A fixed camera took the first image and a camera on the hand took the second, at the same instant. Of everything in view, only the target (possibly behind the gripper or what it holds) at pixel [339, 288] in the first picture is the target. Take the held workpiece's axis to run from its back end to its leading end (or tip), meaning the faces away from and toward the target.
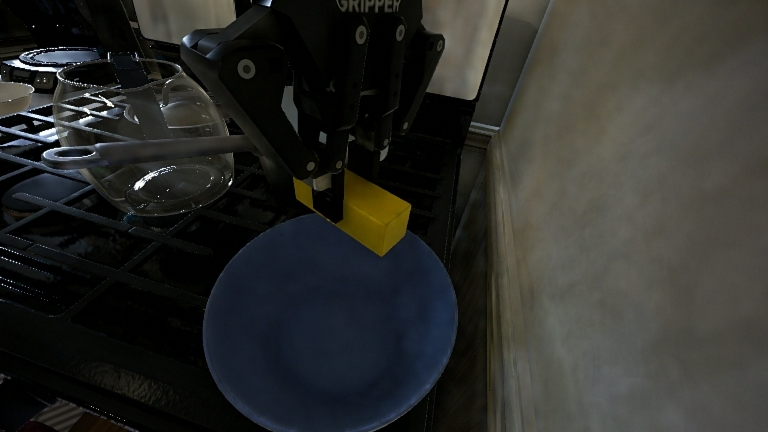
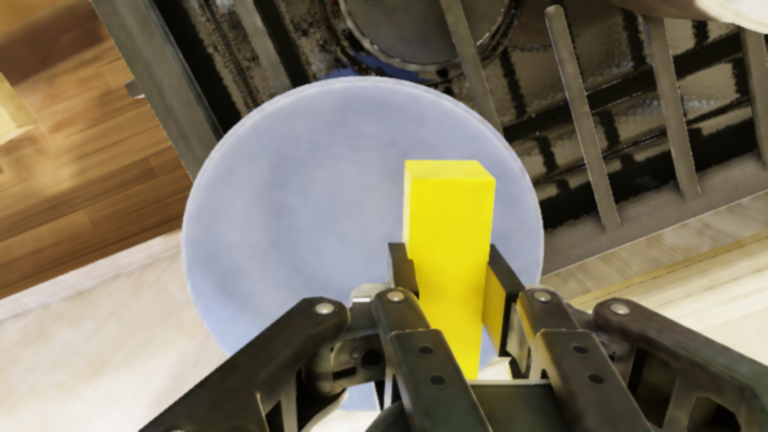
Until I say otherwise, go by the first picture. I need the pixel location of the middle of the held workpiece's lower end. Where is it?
(348, 216)
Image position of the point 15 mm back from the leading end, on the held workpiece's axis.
(348, 199)
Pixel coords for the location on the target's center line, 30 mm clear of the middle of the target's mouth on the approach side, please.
(339, 261)
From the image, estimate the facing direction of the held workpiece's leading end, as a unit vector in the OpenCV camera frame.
[-0.10, 0.74, 0.67]
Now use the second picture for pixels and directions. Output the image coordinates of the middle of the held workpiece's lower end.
(435, 264)
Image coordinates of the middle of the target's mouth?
(365, 263)
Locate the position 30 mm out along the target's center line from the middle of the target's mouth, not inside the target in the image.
(366, 293)
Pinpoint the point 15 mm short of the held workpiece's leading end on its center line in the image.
(441, 281)
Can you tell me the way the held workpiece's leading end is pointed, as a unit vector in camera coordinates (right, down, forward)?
[-0.03, -0.32, 0.95]
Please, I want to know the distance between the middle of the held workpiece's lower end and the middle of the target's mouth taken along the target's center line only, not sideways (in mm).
40.7 mm
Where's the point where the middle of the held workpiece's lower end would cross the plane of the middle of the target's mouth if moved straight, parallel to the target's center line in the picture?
(422, 228)
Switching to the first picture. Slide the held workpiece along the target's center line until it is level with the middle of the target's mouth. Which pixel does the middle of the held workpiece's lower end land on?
(347, 254)
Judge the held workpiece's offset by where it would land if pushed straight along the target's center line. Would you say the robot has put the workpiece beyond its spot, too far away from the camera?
Yes
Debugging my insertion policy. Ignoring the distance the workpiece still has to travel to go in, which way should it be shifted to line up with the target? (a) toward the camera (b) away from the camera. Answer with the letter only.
a
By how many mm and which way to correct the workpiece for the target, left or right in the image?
5.2 mm left
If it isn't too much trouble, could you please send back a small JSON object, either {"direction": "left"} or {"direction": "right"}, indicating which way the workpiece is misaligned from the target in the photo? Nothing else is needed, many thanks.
{"direction": "right"}
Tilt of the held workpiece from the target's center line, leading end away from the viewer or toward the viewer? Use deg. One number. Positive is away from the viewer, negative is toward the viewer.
1.1
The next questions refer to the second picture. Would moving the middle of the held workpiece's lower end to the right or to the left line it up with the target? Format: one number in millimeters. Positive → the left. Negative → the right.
29.1
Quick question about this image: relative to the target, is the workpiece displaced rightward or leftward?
It's displaced rightward.
